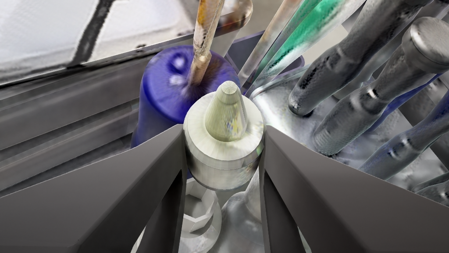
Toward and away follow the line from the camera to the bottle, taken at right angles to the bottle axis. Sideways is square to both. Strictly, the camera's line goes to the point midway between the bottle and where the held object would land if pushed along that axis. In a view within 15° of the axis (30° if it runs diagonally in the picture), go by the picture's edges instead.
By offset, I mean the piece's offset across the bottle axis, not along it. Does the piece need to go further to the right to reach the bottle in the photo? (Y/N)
N
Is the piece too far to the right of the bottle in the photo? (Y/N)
Y
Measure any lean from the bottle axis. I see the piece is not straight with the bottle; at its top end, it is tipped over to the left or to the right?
It is tipped to the left.
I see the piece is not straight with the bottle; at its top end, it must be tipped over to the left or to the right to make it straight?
It must be tipped to the right.
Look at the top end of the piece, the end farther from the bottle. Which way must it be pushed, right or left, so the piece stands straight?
Right
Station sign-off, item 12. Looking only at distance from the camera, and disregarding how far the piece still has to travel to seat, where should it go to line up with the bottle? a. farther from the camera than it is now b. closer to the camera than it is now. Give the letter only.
b
